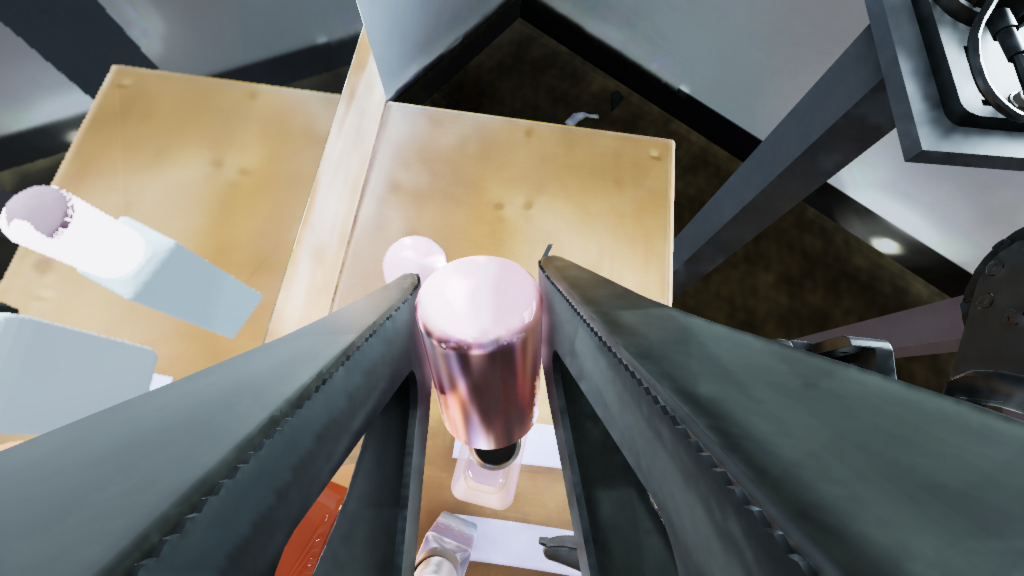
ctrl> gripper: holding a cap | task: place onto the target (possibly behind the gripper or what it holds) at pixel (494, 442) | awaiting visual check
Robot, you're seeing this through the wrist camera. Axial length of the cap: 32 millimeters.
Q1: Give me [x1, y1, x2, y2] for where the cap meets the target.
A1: [280, 150, 650, 520]
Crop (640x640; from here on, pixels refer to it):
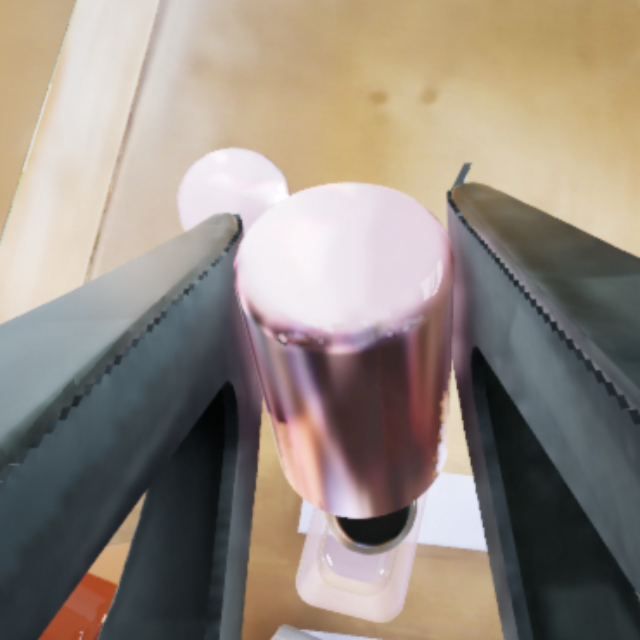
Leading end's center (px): x=363, y=438
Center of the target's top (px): x=371, y=506
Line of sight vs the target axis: 0 deg
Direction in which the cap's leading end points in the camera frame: [0.03, 0.71, 0.70]
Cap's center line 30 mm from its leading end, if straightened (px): x=363, y=407
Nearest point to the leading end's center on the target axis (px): x=373, y=507
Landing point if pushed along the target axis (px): x=364, y=455

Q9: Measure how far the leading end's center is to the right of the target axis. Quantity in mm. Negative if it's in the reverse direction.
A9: -1

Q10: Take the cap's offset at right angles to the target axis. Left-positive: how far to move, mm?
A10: -1 mm

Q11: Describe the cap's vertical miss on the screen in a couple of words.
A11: Too far up

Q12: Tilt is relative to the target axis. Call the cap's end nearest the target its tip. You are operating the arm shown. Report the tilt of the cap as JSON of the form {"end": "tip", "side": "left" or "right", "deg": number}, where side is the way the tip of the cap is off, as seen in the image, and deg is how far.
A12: {"end": "tip", "side": "right", "deg": 4}

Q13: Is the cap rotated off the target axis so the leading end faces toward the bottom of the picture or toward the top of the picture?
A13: Down
